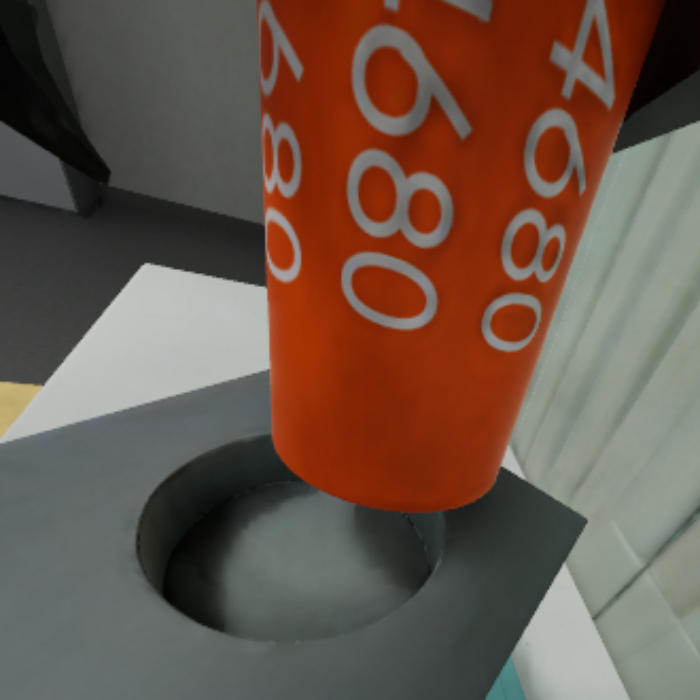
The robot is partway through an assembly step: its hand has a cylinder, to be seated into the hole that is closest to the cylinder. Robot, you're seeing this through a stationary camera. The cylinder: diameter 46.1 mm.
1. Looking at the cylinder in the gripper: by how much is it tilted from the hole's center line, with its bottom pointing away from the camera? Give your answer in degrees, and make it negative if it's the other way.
-8
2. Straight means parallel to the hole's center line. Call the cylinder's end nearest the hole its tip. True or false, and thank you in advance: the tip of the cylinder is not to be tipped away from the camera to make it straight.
False
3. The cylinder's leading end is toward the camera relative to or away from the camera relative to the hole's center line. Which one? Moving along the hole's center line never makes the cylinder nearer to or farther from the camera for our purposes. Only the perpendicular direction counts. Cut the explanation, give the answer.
Away
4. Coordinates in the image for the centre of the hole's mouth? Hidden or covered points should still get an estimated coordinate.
(312, 514)
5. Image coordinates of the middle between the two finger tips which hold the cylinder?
(459, 67)
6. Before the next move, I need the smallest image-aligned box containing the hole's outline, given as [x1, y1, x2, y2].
[137, 432, 443, 639]
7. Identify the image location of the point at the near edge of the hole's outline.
(287, 642)
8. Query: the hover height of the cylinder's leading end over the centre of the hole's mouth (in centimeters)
0.7 cm
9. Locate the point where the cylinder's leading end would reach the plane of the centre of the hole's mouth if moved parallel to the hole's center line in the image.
(389, 471)
